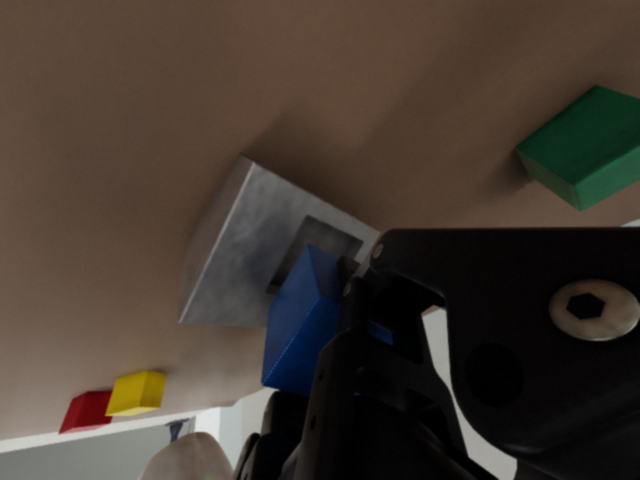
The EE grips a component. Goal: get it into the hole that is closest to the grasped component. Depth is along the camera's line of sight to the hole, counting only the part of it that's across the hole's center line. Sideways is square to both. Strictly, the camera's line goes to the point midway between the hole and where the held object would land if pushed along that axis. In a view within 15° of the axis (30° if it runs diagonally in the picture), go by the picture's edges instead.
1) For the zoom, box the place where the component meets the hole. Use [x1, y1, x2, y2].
[230, 180, 460, 410]
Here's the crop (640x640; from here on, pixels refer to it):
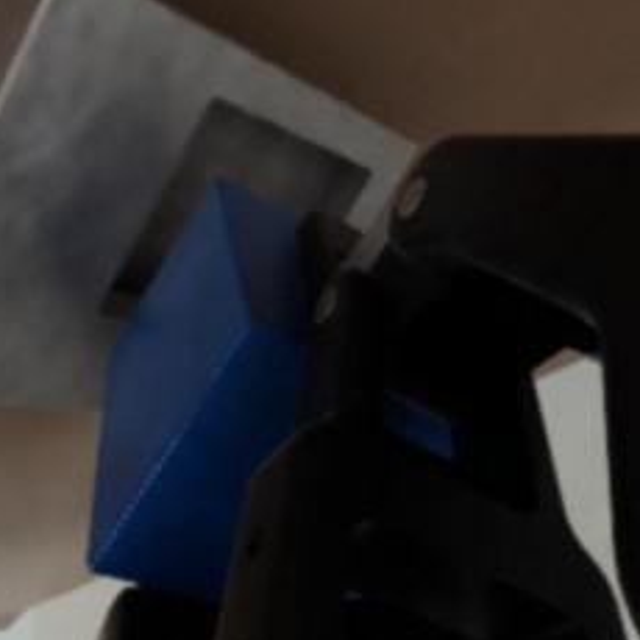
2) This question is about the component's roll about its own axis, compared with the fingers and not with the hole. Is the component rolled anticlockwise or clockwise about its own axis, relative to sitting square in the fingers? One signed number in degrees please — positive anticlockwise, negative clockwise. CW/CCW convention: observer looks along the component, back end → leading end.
-1
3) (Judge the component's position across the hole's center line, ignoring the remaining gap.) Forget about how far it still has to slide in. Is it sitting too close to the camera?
No
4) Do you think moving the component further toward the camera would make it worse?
No
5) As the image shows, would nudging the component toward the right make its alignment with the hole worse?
No
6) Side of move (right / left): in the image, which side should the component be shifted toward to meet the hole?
Right
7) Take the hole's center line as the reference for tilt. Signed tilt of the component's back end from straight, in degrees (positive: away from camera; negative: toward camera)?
-17°
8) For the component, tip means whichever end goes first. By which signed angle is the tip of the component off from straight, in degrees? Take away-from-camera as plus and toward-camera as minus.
+17°
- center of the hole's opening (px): (246,236)
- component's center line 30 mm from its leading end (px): (283,409)
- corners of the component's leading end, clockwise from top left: (214,172), (406,265), (292,423), (105,356)
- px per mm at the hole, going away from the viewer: 3.1
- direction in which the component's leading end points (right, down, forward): [-0.14, -0.37, 0.92]
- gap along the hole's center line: 13.1 mm
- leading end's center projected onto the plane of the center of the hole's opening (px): (230,278)
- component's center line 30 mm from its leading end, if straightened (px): (338,406)
